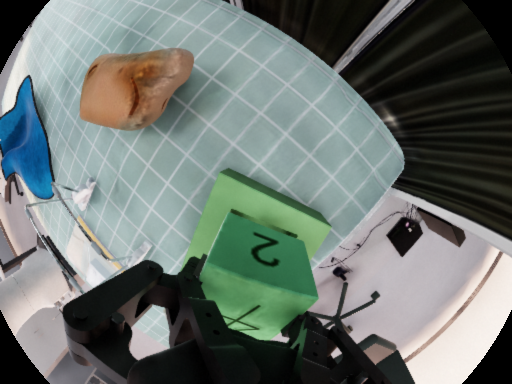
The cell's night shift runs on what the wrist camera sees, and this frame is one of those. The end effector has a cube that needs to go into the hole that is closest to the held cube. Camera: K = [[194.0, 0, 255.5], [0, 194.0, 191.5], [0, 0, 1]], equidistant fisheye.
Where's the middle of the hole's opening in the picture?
(249, 251)
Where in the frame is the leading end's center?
(248, 257)
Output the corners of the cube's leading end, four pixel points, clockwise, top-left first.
(230, 206), (304, 241), (263, 293), (201, 268)
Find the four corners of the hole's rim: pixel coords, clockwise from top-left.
(233, 205), (298, 235), (263, 288), (205, 264)
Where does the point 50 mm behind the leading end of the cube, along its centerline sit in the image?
(242, 301)
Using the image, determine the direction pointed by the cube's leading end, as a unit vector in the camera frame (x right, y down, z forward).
[0.06, -0.33, 0.94]
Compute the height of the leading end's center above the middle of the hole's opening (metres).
0.0330 m
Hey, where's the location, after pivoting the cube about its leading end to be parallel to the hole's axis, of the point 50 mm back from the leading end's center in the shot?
(242, 295)
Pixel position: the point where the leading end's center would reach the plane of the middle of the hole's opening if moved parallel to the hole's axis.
(251, 240)
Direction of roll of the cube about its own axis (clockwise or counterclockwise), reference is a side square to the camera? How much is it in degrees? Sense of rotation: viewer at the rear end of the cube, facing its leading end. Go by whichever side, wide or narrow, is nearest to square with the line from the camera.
clockwise, 19°
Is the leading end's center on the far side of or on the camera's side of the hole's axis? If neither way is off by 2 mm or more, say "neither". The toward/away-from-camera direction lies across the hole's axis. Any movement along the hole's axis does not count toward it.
camera's side
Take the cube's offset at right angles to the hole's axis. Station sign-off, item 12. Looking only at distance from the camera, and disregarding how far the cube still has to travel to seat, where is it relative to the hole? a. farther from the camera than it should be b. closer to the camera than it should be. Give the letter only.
b
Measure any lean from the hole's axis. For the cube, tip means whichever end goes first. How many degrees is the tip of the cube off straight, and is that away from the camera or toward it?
7°, toward the camera
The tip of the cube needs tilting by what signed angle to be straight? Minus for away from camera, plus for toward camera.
-7°
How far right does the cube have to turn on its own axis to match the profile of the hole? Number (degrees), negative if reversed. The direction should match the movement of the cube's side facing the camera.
-1
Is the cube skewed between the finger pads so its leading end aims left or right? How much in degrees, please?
0°
